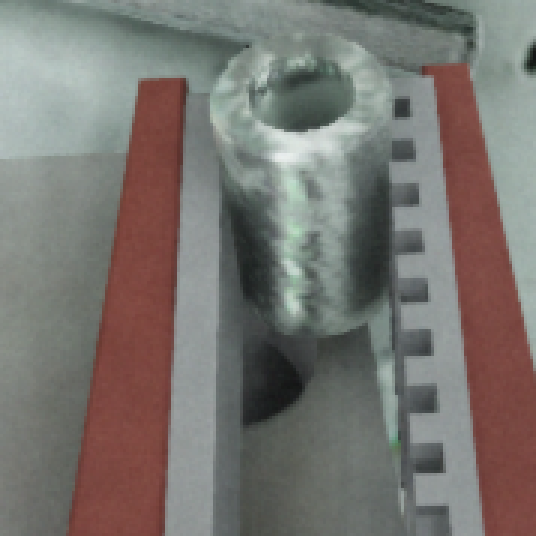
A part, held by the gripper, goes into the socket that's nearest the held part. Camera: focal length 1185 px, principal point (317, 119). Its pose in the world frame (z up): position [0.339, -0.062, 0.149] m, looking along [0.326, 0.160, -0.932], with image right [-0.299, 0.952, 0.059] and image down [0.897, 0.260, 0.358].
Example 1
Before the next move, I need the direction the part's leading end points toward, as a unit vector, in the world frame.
[0.82, 0.34, -0.46]
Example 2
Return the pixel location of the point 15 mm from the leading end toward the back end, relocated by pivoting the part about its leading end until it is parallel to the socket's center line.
(328, 188)
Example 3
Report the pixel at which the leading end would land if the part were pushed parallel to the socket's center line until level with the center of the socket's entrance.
(307, 342)
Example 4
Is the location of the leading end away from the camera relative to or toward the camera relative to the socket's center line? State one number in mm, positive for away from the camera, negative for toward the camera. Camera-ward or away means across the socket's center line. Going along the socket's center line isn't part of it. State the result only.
1.1
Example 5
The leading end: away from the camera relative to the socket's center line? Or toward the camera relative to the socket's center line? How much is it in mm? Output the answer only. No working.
1.1 mm away
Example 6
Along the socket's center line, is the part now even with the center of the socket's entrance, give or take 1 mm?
No
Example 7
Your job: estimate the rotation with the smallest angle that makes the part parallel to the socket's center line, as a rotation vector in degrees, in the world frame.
[-4, 3, -5]
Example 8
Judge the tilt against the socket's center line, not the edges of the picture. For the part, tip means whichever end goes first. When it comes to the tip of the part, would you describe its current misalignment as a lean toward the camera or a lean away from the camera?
Toward
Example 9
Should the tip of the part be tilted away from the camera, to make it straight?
Yes
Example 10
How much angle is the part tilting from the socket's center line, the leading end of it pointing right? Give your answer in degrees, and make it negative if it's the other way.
6.7
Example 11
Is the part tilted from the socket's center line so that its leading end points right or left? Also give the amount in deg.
6.7 degrees right
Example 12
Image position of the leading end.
(316, 280)
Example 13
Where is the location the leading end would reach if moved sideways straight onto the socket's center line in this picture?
(224, 284)
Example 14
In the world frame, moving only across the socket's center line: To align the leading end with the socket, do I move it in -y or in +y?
-y
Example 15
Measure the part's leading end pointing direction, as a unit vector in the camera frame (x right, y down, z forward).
[0.05, 0.66, 0.75]
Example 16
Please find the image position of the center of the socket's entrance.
(223, 347)
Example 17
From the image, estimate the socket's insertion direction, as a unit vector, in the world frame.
[0.82, 0.22, -0.54]
